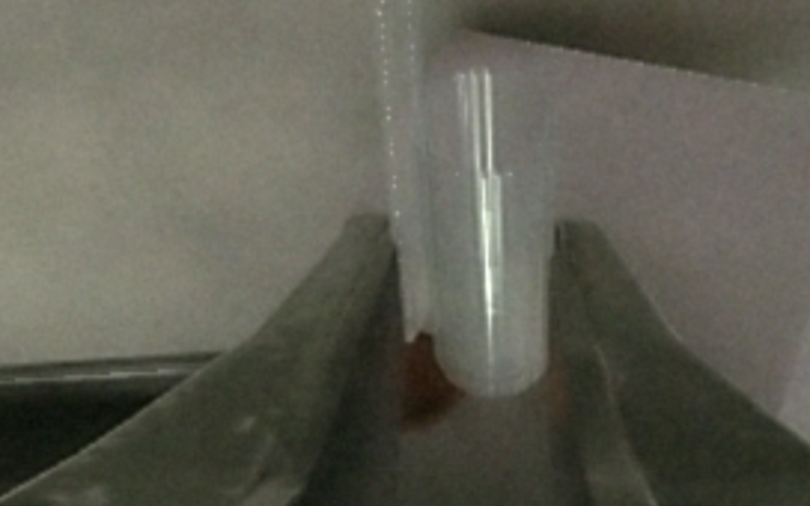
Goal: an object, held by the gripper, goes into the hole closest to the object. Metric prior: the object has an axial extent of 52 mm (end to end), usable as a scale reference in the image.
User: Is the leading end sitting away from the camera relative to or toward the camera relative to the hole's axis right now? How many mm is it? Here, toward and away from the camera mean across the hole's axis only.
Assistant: 7.3 mm toward
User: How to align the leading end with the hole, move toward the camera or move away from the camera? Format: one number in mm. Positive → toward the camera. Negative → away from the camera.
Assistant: -7.3
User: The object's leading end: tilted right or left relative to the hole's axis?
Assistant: left
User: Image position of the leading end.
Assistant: (478, 340)
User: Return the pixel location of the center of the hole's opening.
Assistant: (392, 365)
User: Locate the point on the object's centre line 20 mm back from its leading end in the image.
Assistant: (473, 226)
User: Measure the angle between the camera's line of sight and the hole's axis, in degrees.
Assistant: 33.0
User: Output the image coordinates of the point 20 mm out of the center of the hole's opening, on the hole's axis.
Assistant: (346, 265)
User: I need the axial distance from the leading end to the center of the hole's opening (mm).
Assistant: 9.2
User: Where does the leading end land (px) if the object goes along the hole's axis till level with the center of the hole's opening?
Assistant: (494, 384)
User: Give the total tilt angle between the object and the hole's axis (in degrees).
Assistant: 9.6
